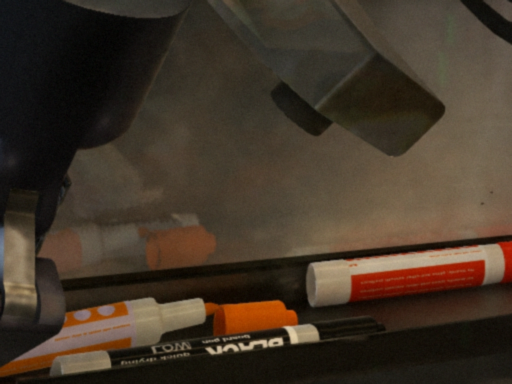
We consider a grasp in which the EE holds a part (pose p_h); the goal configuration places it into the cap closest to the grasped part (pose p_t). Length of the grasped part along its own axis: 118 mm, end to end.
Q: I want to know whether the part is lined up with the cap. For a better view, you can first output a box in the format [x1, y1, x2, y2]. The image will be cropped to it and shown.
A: [140, 220, 290, 370]
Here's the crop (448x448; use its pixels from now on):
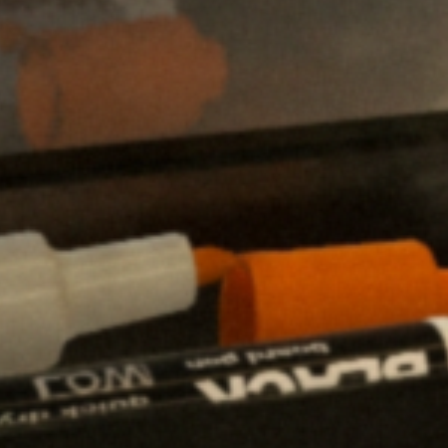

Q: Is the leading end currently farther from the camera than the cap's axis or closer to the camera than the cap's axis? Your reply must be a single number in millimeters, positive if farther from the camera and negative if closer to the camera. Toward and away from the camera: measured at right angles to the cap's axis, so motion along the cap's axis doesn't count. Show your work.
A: Leading end at [235, 260], cap at [238, 324]
Gap along the axis ≈ 1.8 mm
Pushed straight in, it lands at [248, 260]
Its miss has a component of 11.0 px closer to the camera
Scale that way ≈ 2.35 px/mm
Offset = 11.0 / 2.35 = 4.7 mm
=> -4.7

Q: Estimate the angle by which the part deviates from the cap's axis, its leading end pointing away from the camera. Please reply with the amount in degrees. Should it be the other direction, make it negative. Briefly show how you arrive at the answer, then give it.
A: Leading end at [235, 260]
20 mm back along its center line: [80, 282]
If it were straight, that would be at [80, 263]
The difference has a component of 0.8 px farther from the camera
At about 2.04 px/mm, that's 0.8 / 2.04 = 0.4 mm
Its back end leans asin(0.4 / 20) = 1° that way, so its leading end points closer to the camera
=> -1

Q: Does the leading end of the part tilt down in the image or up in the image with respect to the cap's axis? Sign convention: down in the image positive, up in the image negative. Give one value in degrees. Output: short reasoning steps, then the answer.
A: Leading end at [235, 260]
20 mm back along its center line: [80, 282]
If it were straight, that would be at [80, 263]
The difference has a component of 18.3 px down in the image
At about 8.13 px/mm, that's 18.3 / 8.13 = 2.3 mm
Its back end leans asin(2.3 / 20) = 7° that way, so its leading end points up in the image
=> -7

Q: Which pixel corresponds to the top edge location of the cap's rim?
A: [237, 269]

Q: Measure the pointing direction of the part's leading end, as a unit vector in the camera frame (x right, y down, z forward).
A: [0.94, -0.10, 0.32]
